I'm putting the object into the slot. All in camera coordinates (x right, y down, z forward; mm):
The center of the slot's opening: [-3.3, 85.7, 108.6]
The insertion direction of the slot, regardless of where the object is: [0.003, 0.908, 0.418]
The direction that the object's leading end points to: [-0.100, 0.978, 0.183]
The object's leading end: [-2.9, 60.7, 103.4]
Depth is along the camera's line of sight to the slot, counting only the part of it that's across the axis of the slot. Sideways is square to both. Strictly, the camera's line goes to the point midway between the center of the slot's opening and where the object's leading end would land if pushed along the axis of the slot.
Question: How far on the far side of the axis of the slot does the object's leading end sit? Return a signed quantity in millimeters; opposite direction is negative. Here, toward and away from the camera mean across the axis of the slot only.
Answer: 5.7
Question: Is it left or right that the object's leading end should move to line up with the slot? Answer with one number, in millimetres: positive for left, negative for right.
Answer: 0.8
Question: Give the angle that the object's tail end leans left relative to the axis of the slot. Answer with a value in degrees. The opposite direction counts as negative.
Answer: -7
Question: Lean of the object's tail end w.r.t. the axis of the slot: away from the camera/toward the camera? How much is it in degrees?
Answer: away, 14 degrees
